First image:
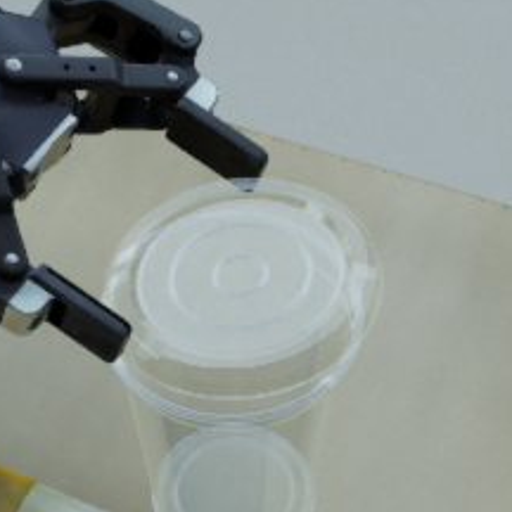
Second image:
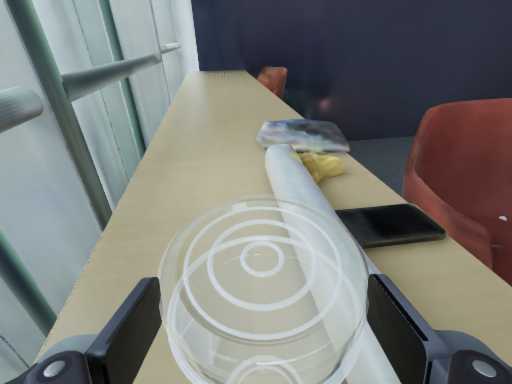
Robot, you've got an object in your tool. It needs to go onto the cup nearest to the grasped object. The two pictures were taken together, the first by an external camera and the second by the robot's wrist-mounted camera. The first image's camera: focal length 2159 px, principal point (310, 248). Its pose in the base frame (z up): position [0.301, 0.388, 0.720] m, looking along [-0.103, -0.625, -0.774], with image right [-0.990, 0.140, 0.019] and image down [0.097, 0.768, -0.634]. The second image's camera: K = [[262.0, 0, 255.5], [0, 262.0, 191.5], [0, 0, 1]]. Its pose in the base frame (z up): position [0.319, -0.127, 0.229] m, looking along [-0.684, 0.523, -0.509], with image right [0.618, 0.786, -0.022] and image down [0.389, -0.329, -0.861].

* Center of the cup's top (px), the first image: (231, 310)
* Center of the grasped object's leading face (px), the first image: (243, 290)
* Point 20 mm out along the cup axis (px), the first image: (230, 275)
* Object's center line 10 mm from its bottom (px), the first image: (239, 271)
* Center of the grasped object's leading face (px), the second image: (262, 268)
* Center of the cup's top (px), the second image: (264, 294)
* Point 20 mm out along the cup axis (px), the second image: (264, 265)
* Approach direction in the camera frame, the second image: [0.02, 0.86, 0.51]
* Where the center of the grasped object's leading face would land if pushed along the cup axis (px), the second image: (262, 287)
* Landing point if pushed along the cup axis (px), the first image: (243, 314)

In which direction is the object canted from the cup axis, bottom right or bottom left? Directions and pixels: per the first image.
Right

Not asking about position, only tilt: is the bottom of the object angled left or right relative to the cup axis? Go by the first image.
Right

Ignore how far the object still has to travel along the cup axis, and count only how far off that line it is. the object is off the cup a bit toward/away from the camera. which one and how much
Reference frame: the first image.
toward, 1.7 mm

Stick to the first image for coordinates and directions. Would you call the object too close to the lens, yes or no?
Yes

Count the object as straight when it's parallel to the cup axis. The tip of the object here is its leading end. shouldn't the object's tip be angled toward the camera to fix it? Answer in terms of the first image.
no

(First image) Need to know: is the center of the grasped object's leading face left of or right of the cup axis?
Right
